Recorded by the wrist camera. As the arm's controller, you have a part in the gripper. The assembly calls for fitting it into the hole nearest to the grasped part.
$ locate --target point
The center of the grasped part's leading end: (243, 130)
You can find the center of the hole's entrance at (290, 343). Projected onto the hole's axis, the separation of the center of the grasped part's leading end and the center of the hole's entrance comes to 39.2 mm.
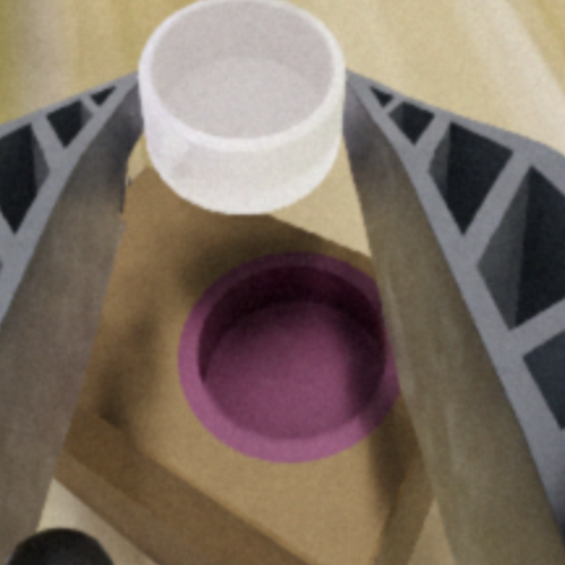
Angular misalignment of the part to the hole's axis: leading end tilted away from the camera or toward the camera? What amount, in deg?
away, 13°

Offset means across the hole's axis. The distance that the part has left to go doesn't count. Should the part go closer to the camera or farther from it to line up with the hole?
Closer

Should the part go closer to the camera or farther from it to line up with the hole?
Closer
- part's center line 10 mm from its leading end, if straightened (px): (234, 72)

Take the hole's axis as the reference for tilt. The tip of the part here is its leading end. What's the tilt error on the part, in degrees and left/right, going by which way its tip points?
5° left

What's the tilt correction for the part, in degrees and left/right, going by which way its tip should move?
5° right
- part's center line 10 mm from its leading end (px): (242, 83)
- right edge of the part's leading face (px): (338, 121)
